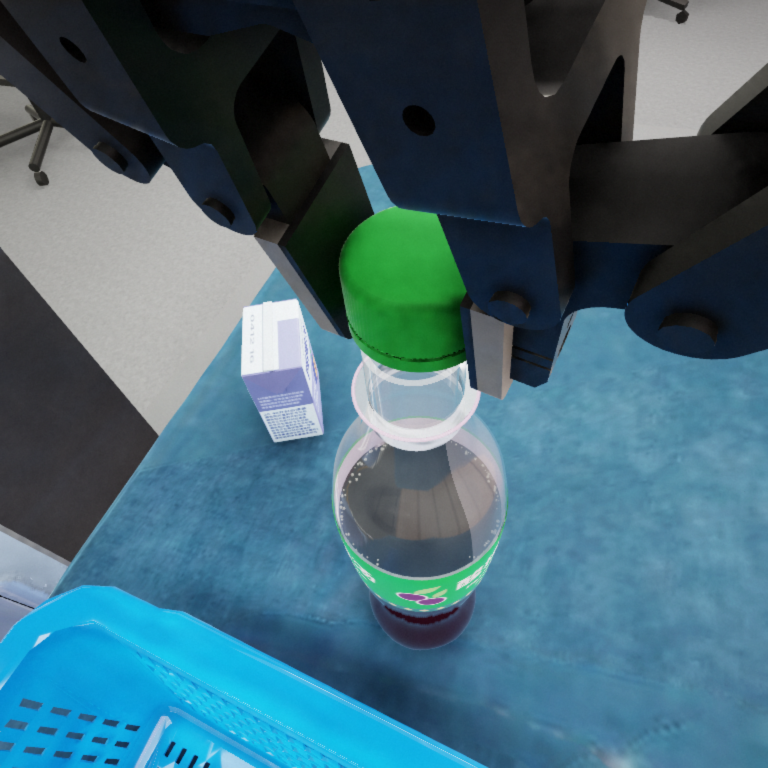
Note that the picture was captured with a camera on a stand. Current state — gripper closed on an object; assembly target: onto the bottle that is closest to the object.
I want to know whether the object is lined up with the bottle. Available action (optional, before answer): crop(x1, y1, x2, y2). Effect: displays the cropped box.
crop(280, 180, 530, 430)
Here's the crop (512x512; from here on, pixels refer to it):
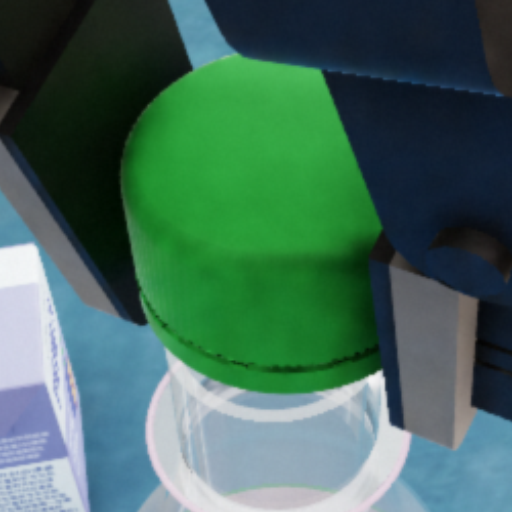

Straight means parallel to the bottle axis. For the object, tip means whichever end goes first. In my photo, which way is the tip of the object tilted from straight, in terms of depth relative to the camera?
Away from the camera

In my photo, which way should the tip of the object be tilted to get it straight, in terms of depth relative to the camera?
Toward the camera

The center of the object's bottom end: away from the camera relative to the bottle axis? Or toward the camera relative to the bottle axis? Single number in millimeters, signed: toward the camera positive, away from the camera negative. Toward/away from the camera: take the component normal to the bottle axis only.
+3

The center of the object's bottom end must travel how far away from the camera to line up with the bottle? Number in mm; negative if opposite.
+3
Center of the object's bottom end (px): [290, 272]
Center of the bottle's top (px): [274, 332]
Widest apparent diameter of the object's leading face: 304 px
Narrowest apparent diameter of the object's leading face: 226 px
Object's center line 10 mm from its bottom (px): [287, 199]
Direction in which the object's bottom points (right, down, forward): [0.09, 0.56, 0.82]
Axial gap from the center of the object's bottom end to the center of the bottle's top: 12 mm
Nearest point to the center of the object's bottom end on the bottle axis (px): [272, 253]
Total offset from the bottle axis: 3 mm
